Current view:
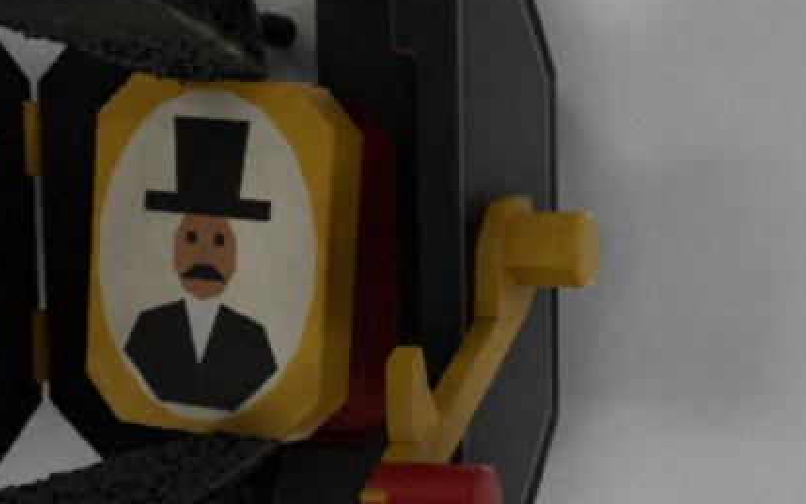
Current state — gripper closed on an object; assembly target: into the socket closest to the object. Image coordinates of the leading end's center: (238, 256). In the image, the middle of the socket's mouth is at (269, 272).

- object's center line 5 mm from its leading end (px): (214, 256)
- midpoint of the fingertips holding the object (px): (254, 258)
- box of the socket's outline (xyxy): [143, 95, 398, 446]
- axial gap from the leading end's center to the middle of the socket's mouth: 8.2 mm
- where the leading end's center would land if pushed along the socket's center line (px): (271, 255)
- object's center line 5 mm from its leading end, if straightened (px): (217, 257)
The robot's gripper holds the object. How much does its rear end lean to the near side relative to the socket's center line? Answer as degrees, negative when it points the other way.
-4
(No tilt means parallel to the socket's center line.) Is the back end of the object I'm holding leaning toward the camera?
No.
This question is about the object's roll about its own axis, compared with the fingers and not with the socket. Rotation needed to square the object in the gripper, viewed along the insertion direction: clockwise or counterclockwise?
Counterclockwise
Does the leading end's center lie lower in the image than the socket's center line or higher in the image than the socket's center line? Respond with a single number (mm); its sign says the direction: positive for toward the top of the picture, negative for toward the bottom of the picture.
+2.4
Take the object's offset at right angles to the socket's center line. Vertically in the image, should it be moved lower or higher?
Lower
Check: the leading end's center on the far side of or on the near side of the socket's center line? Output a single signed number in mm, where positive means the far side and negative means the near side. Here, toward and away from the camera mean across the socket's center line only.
-0.5
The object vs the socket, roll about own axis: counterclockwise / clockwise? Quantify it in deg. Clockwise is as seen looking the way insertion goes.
5° clockwise
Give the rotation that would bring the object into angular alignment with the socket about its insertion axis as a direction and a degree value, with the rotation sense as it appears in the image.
anticlockwise 5 deg
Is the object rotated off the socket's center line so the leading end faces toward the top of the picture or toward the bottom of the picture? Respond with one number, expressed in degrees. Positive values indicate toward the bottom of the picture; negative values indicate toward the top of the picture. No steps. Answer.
+1
